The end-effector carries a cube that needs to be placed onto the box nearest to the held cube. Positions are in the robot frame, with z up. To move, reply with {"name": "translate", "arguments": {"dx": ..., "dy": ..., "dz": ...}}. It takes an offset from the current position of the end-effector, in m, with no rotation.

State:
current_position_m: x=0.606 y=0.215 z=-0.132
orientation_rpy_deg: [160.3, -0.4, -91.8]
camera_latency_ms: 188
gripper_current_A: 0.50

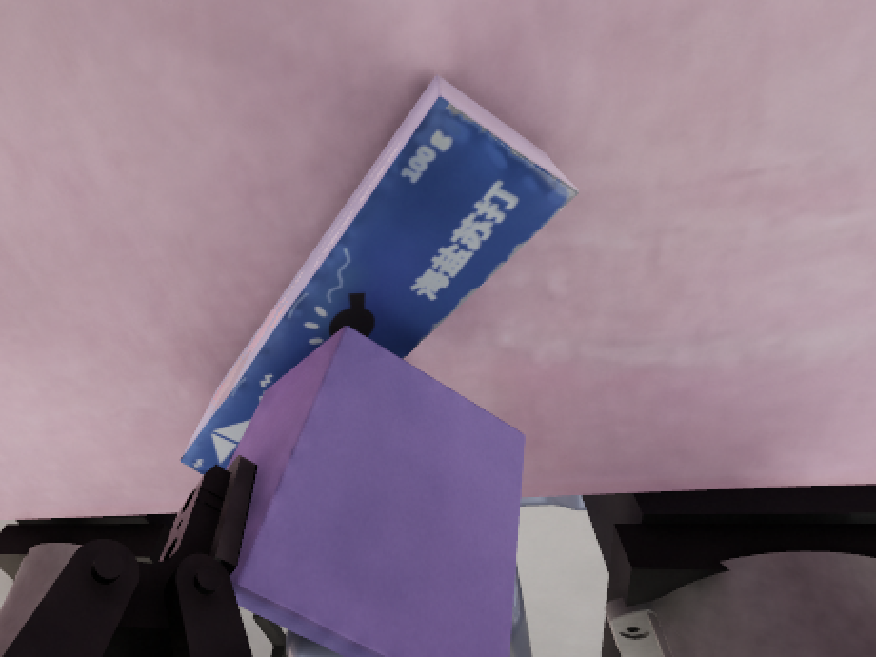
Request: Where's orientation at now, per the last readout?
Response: [160.3, -0.4, -91.8]
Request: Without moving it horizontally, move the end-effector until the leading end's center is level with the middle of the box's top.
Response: {"name": "translate", "arguments": {"dx": 0.000, "dy": 0.000, "dz": -0.016}}
